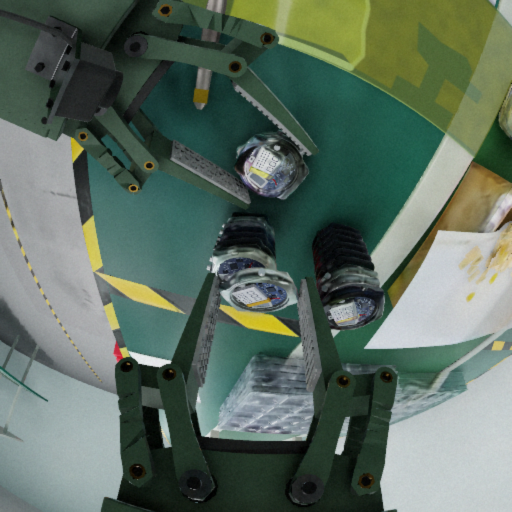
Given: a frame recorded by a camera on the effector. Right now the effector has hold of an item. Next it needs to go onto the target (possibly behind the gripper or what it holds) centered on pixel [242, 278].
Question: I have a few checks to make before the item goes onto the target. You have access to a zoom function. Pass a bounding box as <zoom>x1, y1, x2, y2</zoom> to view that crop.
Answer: <zoom>140, 190, 320, 370</zoom>
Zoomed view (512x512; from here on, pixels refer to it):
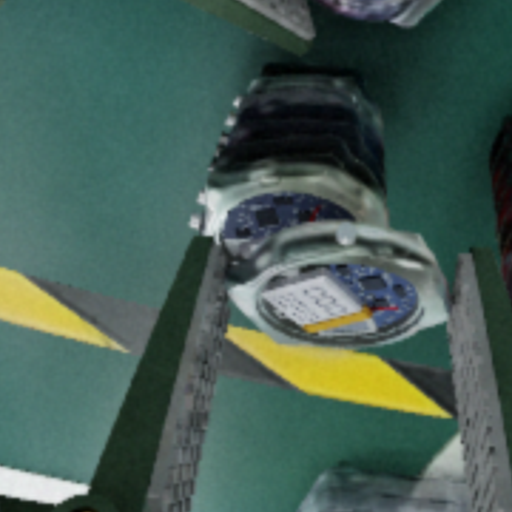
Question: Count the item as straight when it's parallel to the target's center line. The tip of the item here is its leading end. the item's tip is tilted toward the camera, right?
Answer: yes
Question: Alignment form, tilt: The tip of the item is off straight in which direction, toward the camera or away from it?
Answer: The tip is off straight by 9° toward the camera.
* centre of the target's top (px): (291, 251)
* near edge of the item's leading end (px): (349, 217)
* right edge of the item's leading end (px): (433, 278)
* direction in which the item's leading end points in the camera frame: [0.04, -0.78, 0.62]
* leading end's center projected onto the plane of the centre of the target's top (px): (342, 255)
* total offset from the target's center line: 12 mm
